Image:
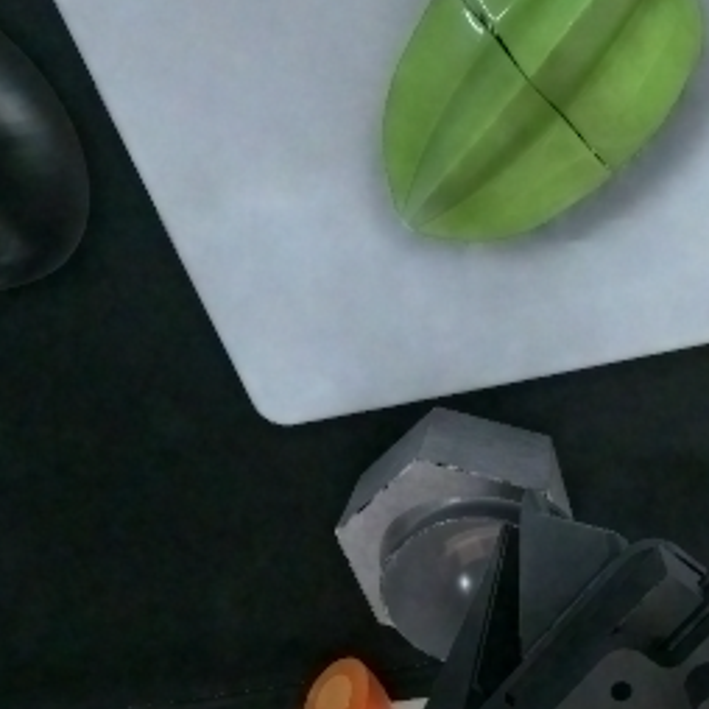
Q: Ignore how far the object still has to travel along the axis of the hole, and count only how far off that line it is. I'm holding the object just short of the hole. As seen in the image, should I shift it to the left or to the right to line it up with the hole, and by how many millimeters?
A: To the left, 9 mm
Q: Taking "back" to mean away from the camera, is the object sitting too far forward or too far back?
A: too far forward
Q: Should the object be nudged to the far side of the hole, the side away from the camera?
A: Yes
